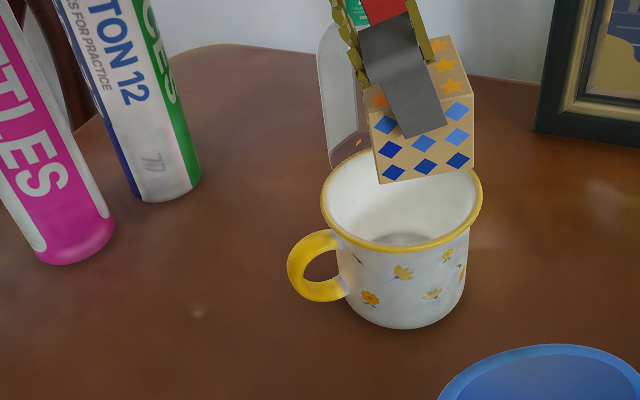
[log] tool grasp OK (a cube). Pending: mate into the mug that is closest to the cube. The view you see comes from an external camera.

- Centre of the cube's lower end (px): [417, 145]
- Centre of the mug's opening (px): [399, 190]
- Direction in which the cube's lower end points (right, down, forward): [0.19, 0.65, 0.74]
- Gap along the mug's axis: 0.0304 m
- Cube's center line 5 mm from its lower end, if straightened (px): [417, 138]
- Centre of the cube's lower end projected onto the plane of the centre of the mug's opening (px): [418, 182]
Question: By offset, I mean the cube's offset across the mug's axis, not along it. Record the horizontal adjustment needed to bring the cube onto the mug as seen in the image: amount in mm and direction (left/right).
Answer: 11.6 mm left
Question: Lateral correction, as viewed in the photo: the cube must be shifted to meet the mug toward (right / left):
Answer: Left
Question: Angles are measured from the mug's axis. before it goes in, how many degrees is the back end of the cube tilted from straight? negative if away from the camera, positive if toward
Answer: +7°
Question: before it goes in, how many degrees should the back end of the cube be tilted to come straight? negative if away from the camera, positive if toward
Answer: -7°
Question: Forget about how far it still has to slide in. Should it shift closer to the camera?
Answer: Yes
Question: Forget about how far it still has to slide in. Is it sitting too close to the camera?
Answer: No
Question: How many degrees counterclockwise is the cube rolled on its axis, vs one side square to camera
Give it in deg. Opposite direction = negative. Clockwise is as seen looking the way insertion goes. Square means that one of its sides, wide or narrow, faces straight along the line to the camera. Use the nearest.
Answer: 6
